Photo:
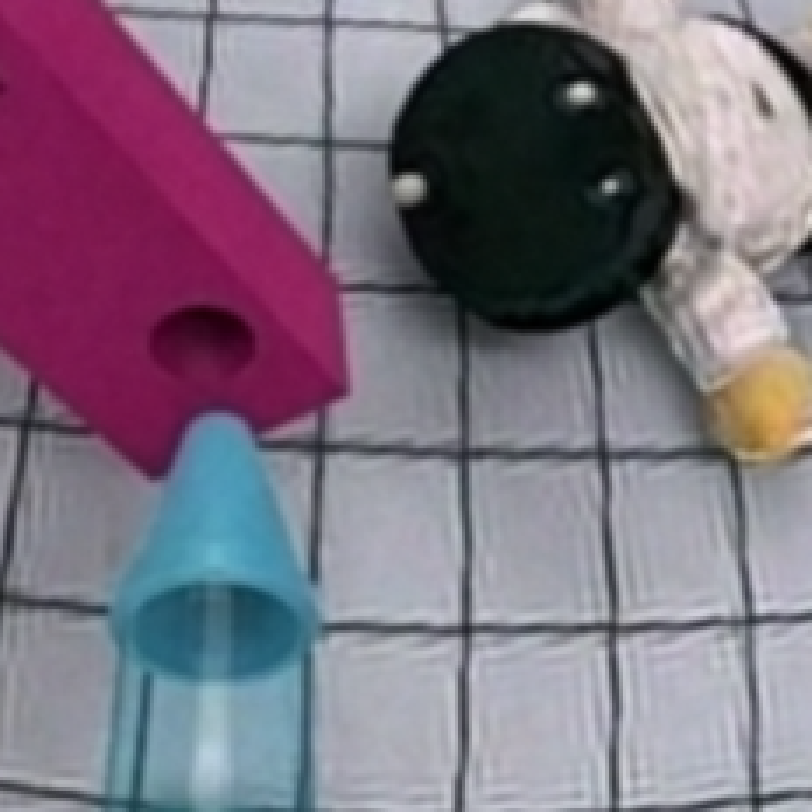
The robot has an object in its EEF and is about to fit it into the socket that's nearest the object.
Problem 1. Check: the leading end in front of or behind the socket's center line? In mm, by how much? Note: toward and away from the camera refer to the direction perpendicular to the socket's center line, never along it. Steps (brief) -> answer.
Leading end at (218, 431), socket at (202, 345)
Gap along the axis ≈ 19.4 mm
Pushed straight in, it lands at (220, 357)
Its miss has a component of 12.3 px away from the viewer
Scale that way ≈ 3.59 px/mm
Offset = 12.3 / 3.59 = 3.4 mm
Final answer: behind, 3.4 mm

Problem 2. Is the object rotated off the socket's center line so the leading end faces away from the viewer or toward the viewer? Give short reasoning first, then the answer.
If it were straight, the object would be seen about 49° from end-on
It's seen about 44° from end-on
Its tail end leans 49 - 44 = 5° toward the viewer, so its leading end points away from the viewer
Final answer: away

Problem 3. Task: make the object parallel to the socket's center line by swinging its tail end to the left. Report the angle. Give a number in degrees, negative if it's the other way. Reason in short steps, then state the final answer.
Leading end at (218, 431)
50 mm back along its center line: (214, 653)
If it were straight, that would be at (212, 668)
The difference has a component of 0.6 px to the right
At about 6.56 px/mm, that's 0.6 / 6.56 = 0.1 mm
Its tail end leans asin(0.1 / 50) = 0° that way
Final answer: 0

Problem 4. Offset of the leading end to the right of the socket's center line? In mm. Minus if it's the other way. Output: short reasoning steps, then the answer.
Leading end at (218, 431), socket at (202, 345)
Gap along the axis ≈ 19.4 mm
Pushed straight in, it lands at (220, 357)
Its miss has a component of 17.6 px to the right
Scale that way ≈ 5.12 px/mm
Offset = 17.6 / 5.12 = 3.4 mm
Final answer: 3.4

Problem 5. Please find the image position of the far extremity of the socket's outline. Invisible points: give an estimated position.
(202, 381)

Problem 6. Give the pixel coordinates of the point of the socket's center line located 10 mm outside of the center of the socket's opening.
(201, 382)
